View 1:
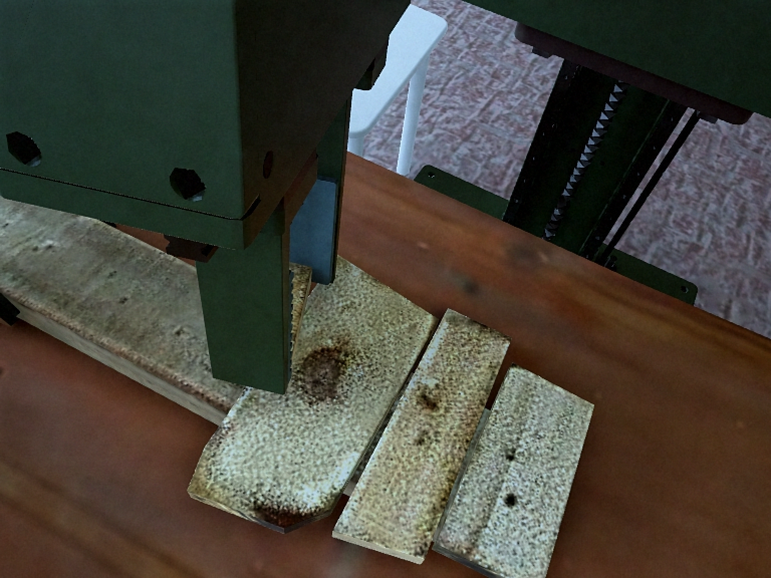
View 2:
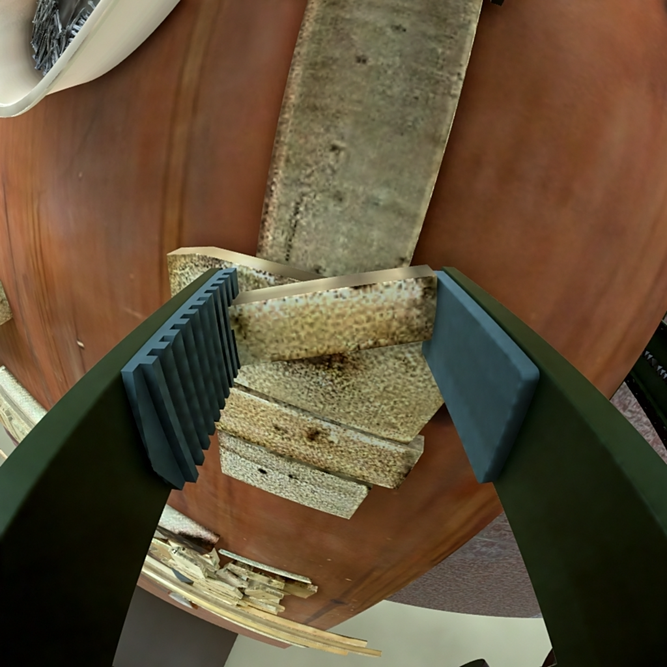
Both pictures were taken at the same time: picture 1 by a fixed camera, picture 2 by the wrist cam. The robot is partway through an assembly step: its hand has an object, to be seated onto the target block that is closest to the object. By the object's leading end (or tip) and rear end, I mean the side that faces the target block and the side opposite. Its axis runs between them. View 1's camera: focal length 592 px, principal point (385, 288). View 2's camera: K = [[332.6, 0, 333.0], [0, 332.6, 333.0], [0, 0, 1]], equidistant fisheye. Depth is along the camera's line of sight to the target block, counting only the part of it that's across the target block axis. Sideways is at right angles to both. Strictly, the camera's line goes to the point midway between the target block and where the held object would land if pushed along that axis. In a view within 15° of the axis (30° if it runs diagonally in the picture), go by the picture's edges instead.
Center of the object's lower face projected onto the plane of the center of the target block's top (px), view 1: (280, 337)
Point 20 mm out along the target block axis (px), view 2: (275, 388)
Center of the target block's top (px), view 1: (323, 383)

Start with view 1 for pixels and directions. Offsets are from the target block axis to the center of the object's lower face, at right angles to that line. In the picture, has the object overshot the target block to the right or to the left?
It has overshot to the left.
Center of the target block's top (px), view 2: (299, 350)

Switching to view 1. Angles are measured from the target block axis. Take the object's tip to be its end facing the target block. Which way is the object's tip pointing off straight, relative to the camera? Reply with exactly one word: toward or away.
toward

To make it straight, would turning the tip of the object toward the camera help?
No

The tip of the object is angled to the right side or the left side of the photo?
It is angled to the left side.
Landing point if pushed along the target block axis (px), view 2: (341, 293)
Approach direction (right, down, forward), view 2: [0.25, -0.47, 0.85]
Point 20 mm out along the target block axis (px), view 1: (324, 356)
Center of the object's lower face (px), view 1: (278, 322)
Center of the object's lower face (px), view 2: (332, 308)
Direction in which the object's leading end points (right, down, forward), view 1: [-0.14, 0.75, 0.64]

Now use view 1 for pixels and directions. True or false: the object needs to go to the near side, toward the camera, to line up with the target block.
True

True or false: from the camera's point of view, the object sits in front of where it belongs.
False
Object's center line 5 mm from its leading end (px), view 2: (332, 316)

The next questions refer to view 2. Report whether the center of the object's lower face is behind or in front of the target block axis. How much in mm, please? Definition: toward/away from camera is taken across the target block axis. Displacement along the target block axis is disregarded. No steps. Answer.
In front, 24.8 mm

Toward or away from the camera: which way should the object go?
Away from the camera
